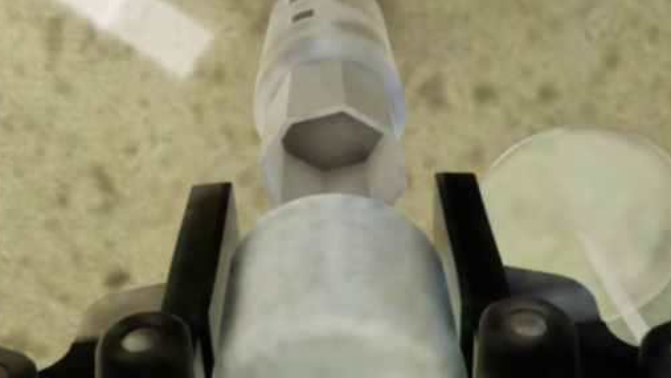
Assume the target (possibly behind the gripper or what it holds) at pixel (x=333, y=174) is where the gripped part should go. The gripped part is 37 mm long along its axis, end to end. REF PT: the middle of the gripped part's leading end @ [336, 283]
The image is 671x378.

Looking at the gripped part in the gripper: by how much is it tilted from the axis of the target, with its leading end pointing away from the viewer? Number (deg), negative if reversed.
-1
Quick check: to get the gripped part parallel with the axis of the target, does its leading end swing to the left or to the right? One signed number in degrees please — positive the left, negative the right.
1
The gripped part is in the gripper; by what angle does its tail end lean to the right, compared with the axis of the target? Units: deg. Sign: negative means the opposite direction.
-1
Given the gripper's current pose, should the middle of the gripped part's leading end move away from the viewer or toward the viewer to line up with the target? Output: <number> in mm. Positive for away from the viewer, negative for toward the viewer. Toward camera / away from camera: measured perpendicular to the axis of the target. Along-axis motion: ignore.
-3.9
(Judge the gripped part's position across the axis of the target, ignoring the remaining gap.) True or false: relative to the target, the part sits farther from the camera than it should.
True
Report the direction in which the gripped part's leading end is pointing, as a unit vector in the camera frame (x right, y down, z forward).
[0.02, -0.34, 0.94]
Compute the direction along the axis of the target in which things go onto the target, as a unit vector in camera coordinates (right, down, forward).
[0.00, -0.32, 0.95]
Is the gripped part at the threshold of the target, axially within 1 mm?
No
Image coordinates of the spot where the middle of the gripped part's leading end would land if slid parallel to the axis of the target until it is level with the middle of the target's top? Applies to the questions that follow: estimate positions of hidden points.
[332, 192]
